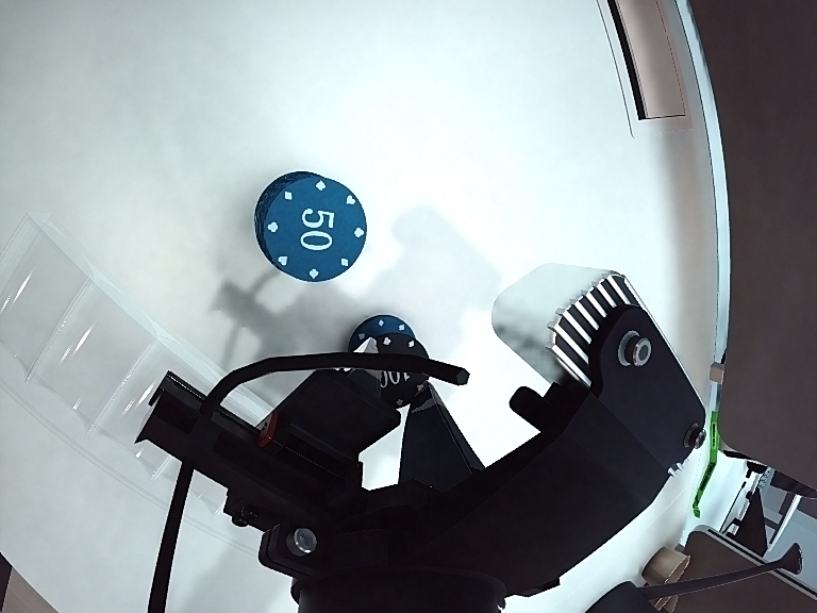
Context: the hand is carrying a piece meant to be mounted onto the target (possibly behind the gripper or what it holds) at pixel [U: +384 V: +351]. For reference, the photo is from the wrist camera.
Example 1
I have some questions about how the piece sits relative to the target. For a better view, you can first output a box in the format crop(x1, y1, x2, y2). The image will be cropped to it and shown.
crop(290, 280, 460, 450)
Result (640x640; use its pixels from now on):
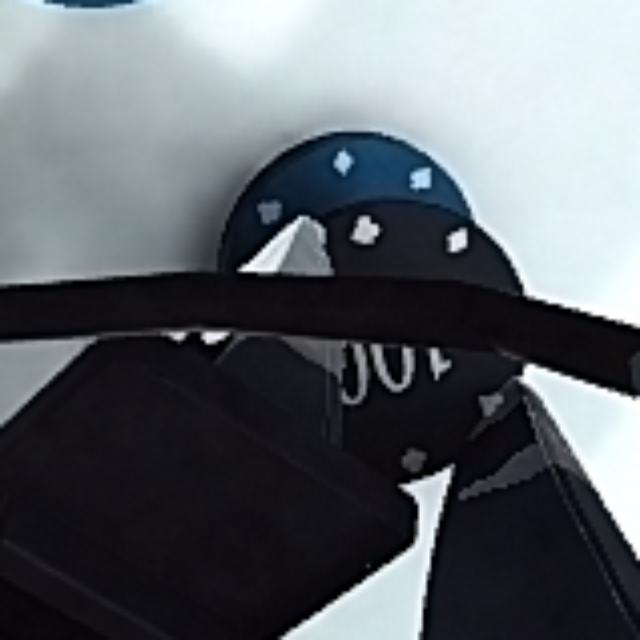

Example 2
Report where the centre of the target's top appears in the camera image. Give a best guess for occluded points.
[355, 270]

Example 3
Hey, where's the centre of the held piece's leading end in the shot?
[383, 342]

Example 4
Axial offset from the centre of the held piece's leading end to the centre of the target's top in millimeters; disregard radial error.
23 mm

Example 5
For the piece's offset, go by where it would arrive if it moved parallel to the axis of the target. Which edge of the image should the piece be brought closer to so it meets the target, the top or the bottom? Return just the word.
top

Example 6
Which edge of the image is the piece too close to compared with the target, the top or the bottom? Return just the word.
bottom

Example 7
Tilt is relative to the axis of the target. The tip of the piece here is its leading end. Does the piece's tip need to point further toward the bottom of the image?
No

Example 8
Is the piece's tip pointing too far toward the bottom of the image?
Yes

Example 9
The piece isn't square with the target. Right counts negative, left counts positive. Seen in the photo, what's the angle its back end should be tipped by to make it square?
-4°

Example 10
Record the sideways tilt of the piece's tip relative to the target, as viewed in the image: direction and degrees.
Right, 4°

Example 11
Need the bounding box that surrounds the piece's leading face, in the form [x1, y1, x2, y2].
[235, 196, 521, 480]

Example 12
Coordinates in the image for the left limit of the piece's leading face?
[236, 361]

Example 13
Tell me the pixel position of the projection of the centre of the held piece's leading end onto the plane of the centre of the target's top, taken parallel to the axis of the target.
[321, 287]
